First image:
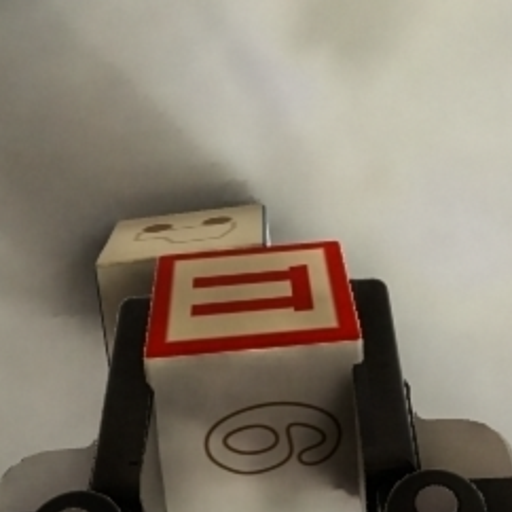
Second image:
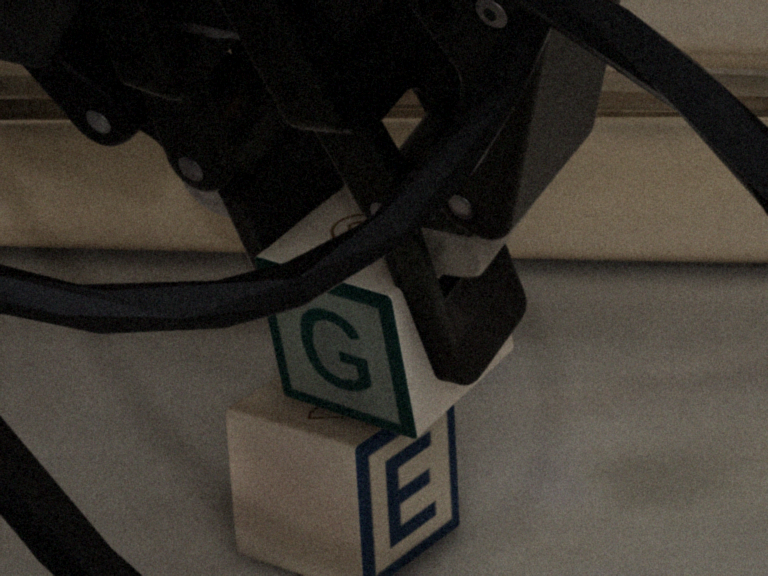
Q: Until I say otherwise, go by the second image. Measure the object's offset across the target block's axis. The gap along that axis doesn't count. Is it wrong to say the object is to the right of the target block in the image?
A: No
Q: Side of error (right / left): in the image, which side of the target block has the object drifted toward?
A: Right
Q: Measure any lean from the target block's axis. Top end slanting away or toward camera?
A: toward
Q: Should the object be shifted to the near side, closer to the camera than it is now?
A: No
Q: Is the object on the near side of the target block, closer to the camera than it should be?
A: Yes
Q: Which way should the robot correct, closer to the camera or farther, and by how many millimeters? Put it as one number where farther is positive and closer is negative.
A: +5 mm
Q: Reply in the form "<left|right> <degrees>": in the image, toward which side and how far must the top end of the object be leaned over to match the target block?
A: right 6
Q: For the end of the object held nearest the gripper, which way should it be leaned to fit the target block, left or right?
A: right
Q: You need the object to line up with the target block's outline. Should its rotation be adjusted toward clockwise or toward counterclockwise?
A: It should be adjusted toward counterclockwise.
